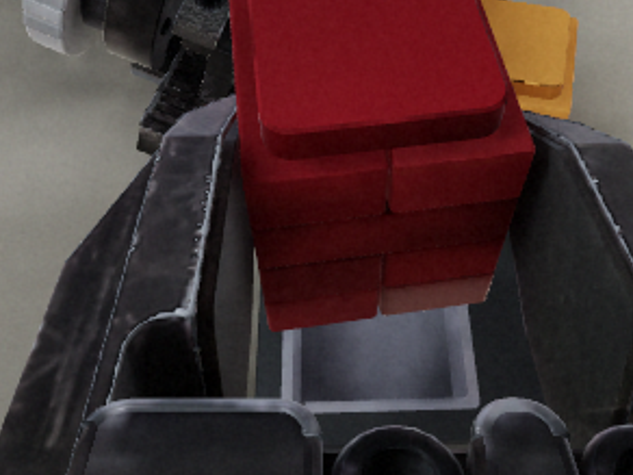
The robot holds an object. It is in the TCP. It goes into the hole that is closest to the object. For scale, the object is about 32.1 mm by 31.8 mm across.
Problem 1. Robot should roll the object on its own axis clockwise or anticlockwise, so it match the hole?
clockwise
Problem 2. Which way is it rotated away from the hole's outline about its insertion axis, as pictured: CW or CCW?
CCW
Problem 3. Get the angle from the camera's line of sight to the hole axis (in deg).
23°
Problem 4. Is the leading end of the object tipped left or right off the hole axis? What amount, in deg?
Left, 1°
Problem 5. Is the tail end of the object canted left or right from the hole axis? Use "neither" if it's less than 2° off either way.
neither
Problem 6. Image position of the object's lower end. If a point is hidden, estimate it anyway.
(362, 223)
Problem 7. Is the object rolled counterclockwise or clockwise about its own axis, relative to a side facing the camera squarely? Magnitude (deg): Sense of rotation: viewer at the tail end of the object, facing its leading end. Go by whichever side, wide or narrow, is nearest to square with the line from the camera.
Counterclockwise, 11°
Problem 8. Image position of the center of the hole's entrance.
(376, 316)
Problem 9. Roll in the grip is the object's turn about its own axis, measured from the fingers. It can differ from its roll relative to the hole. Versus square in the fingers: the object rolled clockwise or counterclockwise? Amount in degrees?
Counterclockwise, 8°
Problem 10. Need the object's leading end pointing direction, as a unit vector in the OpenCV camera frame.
[0.00, 0.63, 0.78]
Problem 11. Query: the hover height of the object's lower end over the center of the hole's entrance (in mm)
41.4 mm
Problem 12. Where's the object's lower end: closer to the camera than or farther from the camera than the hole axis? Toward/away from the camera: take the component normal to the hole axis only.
Closer
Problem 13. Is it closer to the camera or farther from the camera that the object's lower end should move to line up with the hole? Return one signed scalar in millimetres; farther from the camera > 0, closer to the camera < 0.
2.6
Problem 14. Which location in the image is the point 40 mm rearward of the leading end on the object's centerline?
(369, 49)
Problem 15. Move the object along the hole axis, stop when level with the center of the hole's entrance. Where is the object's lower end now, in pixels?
(362, 328)
